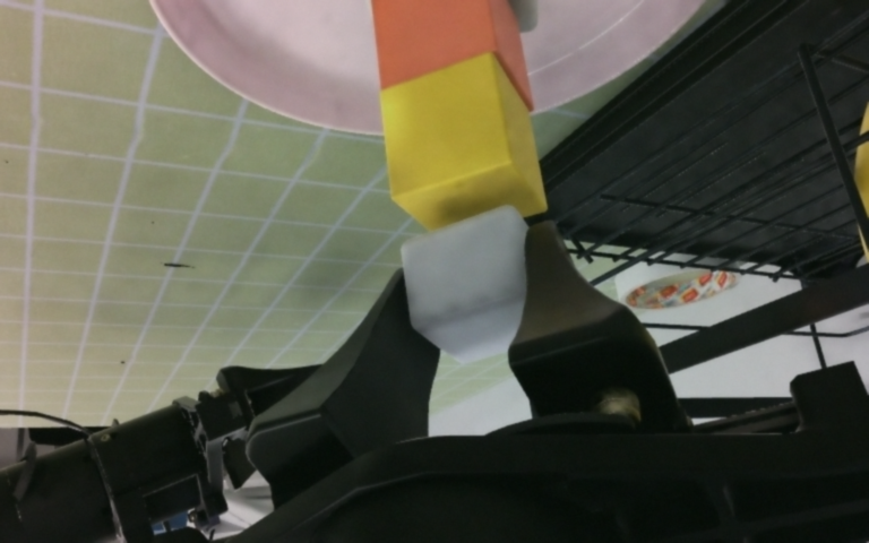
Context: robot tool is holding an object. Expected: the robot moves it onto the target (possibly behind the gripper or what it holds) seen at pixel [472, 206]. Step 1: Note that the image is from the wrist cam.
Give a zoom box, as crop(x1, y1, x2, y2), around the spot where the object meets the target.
crop(310, 110, 620, 420)
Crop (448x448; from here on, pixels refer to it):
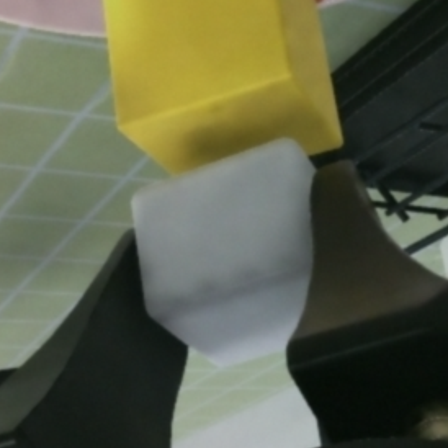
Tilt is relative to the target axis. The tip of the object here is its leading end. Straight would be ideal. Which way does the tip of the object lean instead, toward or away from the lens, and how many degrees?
Away from the lens, 6°
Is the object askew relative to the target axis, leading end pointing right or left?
left
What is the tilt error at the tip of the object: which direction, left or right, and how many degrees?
Left, 2°
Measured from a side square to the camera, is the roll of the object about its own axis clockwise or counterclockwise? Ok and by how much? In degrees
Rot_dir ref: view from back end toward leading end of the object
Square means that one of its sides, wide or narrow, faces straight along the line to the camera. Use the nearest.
counterclockwise, 16°
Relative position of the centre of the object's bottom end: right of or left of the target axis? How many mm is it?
left, 0.5 mm
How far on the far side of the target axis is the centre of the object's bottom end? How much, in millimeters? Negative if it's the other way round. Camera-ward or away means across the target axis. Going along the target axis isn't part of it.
6.0
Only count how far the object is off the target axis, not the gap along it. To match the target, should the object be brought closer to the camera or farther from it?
Closer
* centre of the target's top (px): (235, 139)
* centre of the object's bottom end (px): (240, 196)
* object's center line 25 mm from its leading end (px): (263, 314)
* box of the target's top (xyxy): [114, 76, 345, 192]
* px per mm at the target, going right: 5.3
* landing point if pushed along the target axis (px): (234, 153)
